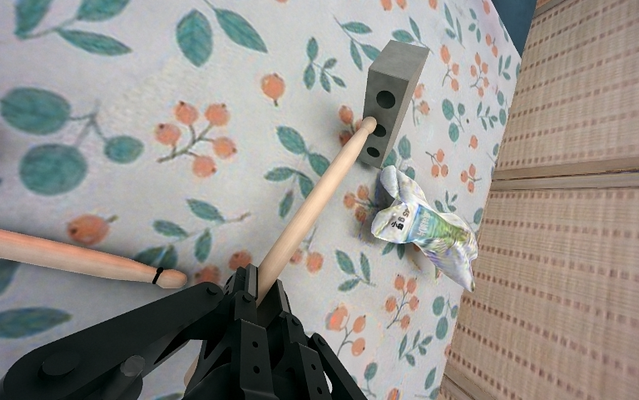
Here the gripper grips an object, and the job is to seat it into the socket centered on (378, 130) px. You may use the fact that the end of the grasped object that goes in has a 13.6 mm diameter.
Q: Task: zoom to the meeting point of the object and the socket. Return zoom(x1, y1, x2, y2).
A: zoom(310, 70, 410, 170)
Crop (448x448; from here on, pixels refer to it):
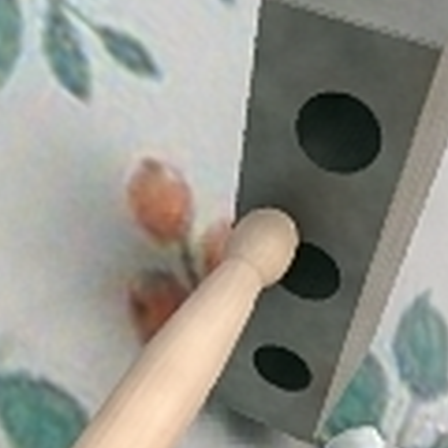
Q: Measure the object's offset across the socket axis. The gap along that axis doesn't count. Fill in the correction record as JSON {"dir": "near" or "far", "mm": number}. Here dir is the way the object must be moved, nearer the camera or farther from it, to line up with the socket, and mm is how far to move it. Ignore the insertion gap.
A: {"dir": "far", "mm": 9}
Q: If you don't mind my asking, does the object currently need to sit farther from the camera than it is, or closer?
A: farther
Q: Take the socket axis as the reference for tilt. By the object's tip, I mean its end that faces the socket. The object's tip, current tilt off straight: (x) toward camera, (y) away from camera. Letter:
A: x
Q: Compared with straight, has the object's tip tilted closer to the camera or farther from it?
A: Closer to the camera.
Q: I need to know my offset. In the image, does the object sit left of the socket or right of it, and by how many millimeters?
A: Left of it, 10 mm
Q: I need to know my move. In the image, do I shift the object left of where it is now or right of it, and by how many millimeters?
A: Right of it, 10 mm
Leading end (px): (279, 219)
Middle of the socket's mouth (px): (304, 271)
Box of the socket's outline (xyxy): [270, 240, 340, 300]
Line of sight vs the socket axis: 50°
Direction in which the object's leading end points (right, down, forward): [0.55, -0.81, 0.23]
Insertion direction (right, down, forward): [0.54, -0.80, 0.26]
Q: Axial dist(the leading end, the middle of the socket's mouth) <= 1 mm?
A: Yes
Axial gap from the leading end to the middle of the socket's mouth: 0.0 cm
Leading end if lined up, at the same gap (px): (304, 272)
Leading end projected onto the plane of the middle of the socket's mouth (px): (280, 218)
